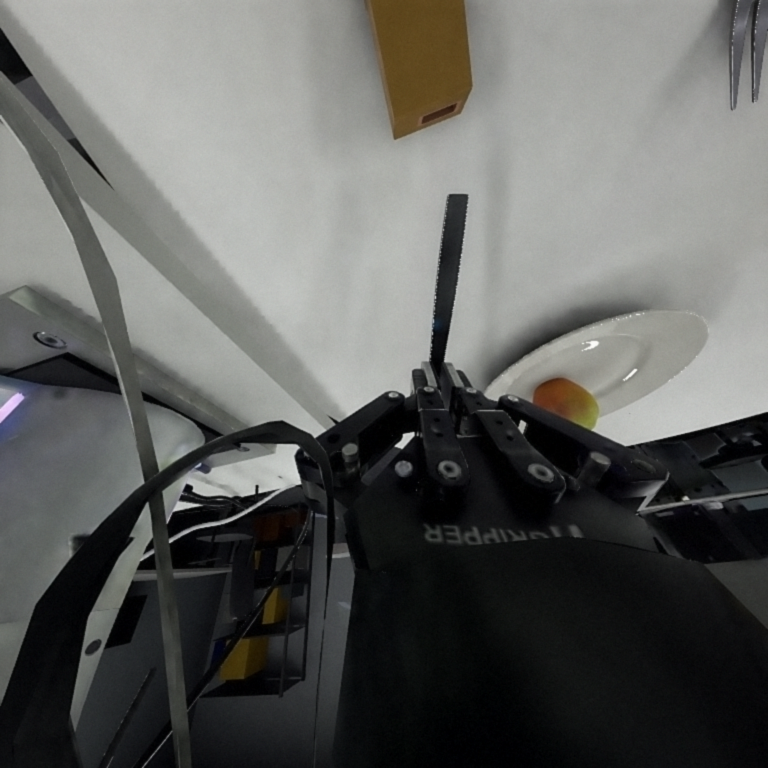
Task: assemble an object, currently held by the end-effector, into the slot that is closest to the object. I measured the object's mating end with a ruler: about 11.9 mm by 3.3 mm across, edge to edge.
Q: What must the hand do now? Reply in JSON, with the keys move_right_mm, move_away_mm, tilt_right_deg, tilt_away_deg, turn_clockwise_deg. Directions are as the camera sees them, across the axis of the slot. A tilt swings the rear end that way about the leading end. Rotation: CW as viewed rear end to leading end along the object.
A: {"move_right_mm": -3.4, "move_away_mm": 0.1, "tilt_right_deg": 18, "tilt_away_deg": 1, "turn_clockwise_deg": 0}
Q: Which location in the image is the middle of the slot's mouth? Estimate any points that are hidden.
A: (438, 114)
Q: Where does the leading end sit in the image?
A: (458, 194)
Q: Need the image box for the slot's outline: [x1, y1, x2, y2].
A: [421, 102, 457, 124]
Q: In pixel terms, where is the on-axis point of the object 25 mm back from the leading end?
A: (450, 252)
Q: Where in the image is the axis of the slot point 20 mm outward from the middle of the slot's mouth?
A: (446, 169)
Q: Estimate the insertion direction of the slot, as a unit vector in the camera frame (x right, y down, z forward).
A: [-0.28, -0.87, -0.40]
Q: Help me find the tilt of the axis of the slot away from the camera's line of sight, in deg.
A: 70
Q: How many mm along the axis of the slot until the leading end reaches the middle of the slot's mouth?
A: 31.2 mm
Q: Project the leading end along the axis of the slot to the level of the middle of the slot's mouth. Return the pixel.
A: (446, 109)
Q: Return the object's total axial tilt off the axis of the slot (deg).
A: 18
